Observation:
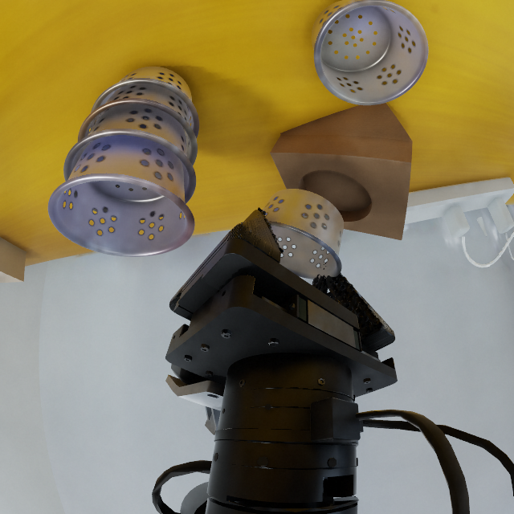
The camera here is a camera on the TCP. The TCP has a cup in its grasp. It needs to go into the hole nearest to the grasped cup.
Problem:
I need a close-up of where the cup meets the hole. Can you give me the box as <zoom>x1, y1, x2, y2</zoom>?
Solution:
<zoom>240, 80, 460, 300</zoom>
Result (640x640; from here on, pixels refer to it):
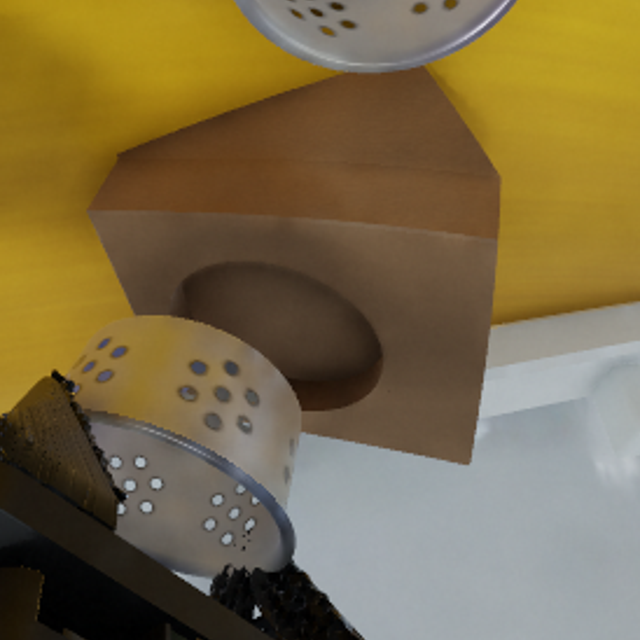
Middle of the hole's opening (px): [273, 343]
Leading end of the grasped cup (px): [192, 390]
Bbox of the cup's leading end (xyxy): [87, 311, 302, 455]
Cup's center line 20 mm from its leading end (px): [166, 453]
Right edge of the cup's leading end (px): [297, 432]
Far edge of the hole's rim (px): [249, 397]
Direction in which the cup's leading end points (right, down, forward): [0.40, -0.85, 0.34]
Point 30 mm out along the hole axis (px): [244, 424]
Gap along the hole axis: 33.5 mm
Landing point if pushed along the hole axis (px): [230, 298]
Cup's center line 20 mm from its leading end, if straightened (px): [165, 453]
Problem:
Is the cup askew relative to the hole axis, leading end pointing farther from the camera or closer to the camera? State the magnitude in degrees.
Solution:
1° farther
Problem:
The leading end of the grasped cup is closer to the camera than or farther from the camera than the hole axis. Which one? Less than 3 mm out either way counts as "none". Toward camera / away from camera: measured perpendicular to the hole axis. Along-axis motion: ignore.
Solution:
Closer
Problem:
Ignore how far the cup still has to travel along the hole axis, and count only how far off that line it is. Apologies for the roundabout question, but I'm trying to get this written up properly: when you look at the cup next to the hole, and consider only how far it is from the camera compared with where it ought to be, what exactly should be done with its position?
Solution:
Move it farther from the camera
